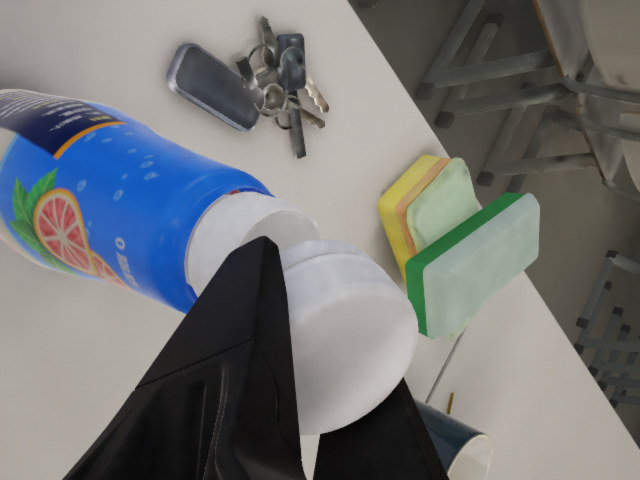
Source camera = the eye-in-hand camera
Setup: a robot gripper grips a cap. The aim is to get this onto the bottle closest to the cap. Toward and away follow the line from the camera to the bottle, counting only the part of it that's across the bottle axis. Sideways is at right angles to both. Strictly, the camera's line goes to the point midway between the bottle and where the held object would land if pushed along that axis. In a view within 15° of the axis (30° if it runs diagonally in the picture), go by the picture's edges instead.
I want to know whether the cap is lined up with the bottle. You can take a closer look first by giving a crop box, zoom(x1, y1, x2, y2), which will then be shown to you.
zoom(130, 70, 480, 420)
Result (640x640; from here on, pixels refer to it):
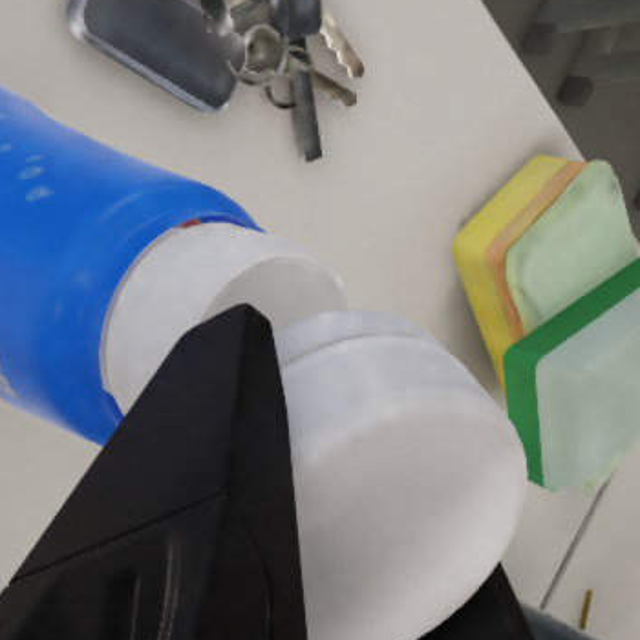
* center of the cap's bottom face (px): (315, 444)
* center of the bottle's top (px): (274, 363)
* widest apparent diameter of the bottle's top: 232 px
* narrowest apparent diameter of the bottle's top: 167 px
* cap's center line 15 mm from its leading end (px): (368, 516)
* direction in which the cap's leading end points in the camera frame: [-0.44, -0.47, 0.76]
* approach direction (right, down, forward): [-0.69, -0.23, 0.69]
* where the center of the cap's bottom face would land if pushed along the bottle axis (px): (239, 408)
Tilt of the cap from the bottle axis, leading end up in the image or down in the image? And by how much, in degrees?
19 deg up
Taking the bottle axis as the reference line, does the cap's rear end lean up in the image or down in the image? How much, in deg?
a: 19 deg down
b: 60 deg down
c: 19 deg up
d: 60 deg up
a
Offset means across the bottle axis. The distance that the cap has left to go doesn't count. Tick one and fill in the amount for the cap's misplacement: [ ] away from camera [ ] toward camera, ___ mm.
Toward camera, 2.6 mm
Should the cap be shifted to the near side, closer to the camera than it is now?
No
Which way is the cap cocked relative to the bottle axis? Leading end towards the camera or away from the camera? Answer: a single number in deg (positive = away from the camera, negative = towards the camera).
7
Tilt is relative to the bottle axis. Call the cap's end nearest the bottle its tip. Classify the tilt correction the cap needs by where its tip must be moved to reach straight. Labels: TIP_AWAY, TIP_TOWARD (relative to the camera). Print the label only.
TIP_TOWARD
